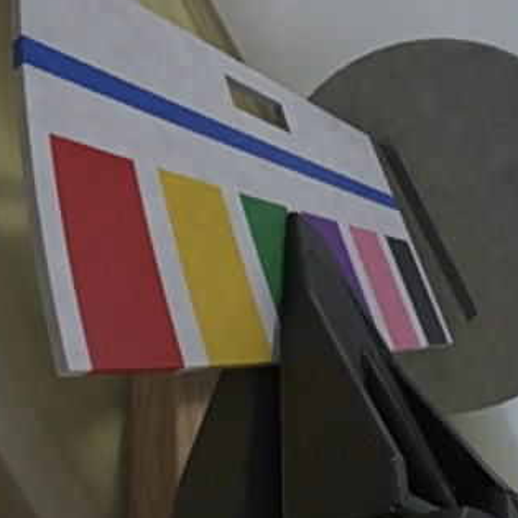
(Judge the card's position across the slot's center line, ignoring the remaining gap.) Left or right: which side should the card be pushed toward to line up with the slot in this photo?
left
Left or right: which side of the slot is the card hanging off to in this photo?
right
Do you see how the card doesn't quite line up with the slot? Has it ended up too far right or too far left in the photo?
It's ended up too far right.
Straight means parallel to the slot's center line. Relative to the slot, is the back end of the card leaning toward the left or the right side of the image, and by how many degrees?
Toward the left side, 5.6 degrees
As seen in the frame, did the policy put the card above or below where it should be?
Below
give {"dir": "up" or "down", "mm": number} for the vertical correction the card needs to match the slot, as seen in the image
{"dir": "up", "mm": 2.2}
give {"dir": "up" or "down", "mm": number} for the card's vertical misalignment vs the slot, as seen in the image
{"dir": "down", "mm": 2.2}
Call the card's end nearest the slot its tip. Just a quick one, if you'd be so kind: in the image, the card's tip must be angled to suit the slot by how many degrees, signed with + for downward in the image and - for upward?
-8.4°
